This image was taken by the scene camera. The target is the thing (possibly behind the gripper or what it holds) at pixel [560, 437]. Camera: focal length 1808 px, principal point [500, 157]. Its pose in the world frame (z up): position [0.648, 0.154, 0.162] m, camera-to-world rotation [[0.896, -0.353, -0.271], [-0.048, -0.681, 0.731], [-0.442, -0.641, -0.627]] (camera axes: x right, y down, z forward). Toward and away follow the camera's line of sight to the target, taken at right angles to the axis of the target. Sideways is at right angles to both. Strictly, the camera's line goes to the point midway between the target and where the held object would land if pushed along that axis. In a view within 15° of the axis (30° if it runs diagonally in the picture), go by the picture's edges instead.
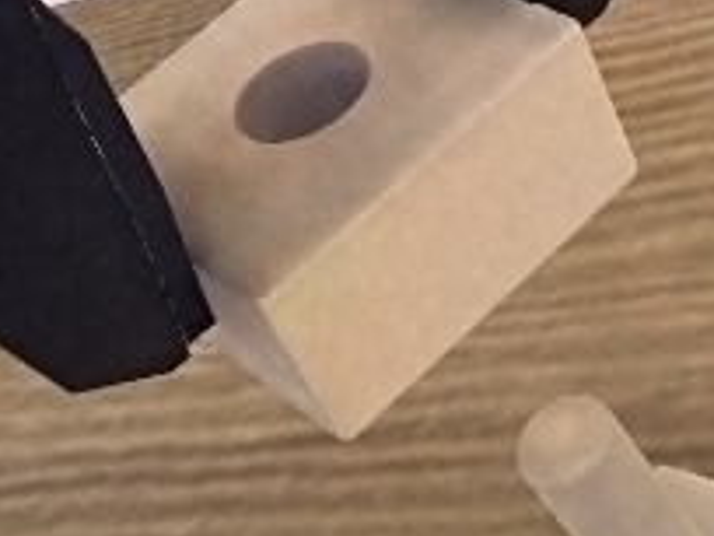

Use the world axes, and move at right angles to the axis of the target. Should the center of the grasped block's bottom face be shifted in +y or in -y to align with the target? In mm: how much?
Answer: 1.6 mm -y
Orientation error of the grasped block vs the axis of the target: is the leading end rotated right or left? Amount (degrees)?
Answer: 7° left
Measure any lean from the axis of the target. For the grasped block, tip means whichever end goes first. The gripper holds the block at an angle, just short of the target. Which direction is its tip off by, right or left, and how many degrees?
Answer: Left, 7 degrees
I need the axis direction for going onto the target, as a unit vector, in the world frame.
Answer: [0.00, 0.00, -1.00]
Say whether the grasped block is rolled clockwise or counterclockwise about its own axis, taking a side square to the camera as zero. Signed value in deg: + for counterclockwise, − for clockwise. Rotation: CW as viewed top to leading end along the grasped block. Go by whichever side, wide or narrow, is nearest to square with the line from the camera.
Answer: 20
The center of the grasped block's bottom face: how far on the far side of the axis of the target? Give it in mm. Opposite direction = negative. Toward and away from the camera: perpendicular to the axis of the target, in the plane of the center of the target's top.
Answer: 2.3
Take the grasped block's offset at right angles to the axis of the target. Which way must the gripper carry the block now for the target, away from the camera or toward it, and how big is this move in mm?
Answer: Toward the camera, 2.3 mm.
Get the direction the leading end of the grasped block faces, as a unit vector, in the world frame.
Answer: [-0.12, -0.03, -0.99]
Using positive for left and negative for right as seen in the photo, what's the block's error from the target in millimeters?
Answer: +1.2 mm
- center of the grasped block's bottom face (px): [382, 232]
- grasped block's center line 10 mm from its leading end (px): [330, 139]
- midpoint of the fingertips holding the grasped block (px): [296, 117]
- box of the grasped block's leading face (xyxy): [135, 54, 647, 454]
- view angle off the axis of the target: 43°
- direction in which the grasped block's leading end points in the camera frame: [0.33, 0.70, 0.63]
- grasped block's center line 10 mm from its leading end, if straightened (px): [315, 147]
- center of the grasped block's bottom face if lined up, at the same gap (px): [406, 237]
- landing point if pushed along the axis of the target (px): [537, 430]
